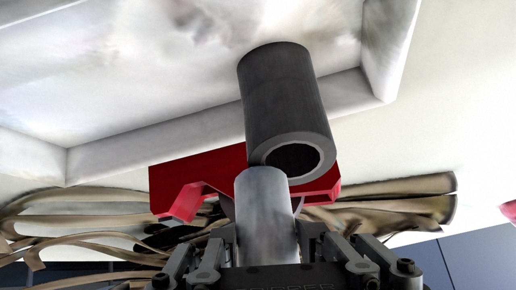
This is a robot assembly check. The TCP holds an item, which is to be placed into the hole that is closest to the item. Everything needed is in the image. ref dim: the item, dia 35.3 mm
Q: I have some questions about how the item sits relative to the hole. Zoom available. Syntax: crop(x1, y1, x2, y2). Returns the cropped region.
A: crop(140, 90, 340, 290)
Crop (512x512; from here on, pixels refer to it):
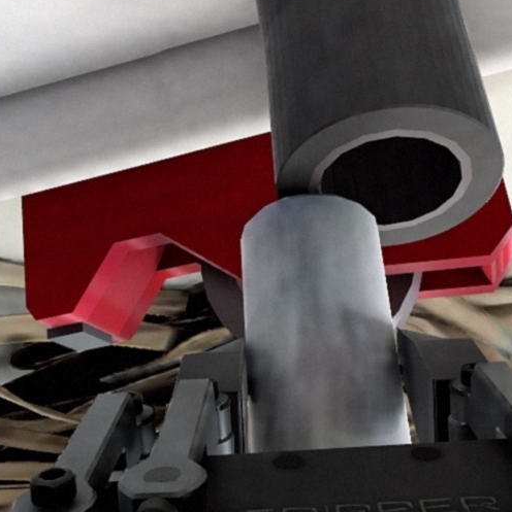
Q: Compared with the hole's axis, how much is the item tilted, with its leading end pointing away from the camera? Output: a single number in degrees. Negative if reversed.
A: -1
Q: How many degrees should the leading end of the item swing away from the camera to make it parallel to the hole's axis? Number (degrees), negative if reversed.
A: +1
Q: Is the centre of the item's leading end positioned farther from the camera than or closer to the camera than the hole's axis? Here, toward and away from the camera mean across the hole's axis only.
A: Farther
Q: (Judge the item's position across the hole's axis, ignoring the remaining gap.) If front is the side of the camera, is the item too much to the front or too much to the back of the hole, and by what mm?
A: Too much to the back, 11.3 mm.
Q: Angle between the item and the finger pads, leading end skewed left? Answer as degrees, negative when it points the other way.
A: +1
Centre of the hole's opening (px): [390, 183]
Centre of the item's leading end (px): [308, 228]
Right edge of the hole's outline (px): [462, 173]
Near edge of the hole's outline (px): [386, 137]
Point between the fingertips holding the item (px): [319, 340]
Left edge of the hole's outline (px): [318, 193]
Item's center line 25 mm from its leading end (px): [317, 312]
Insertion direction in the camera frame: [-0.08, -0.76, 0.64]
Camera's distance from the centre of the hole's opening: 24.0 cm
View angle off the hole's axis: 53 degrees
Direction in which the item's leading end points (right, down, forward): [-0.08, -0.78, 0.62]
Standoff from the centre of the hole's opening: 0.0023 m
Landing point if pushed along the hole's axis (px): [308, 220]
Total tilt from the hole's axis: 2 degrees
